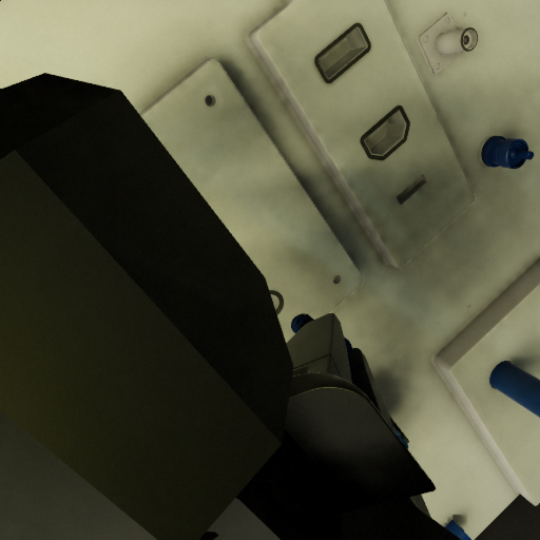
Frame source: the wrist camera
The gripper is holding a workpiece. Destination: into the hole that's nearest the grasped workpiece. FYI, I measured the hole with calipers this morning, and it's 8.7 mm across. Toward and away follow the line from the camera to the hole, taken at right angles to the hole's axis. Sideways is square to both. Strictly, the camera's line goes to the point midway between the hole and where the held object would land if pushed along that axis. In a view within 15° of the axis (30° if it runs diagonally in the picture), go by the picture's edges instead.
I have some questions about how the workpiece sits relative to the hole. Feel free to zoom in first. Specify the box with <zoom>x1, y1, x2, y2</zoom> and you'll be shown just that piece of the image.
<zoom>250, 240, 360, 350</zoom>
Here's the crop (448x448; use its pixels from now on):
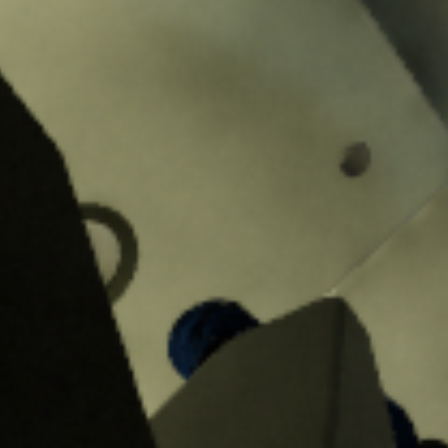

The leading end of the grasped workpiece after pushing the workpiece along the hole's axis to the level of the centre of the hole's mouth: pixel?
[87, 226]

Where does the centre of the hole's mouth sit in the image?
[81, 262]

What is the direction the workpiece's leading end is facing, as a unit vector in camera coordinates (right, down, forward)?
[-0.30, -0.24, 0.92]

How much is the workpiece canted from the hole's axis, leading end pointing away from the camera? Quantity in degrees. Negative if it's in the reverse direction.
6.2

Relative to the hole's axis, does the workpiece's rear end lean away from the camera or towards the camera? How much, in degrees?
towards, 6.2°

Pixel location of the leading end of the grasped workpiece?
[209, 339]

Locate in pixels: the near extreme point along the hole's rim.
[53, 236]

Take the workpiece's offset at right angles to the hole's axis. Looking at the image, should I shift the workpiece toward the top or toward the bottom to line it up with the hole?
Shift it toward the bottom of the image.

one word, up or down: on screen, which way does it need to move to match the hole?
down

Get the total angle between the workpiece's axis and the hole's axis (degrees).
6.2°

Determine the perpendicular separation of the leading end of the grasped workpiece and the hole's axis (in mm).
3.8 mm
